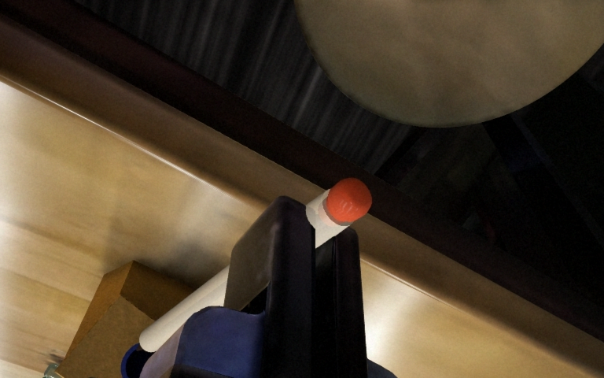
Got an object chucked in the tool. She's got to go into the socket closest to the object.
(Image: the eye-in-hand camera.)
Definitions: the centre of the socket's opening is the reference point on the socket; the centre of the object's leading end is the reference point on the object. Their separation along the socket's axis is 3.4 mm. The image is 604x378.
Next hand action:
Tilt the object's rear end 12° left and 13° down in the image, pivoting on its leading end. Shift the object 3.6 mm right and 5.6 mm down in the image. Then guide it straight in.
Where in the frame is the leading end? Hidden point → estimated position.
(137, 349)
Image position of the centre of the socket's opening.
(145, 365)
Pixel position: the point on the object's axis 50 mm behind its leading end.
(190, 312)
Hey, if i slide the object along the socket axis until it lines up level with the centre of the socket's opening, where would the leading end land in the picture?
(136, 349)
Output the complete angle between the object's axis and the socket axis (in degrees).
18°
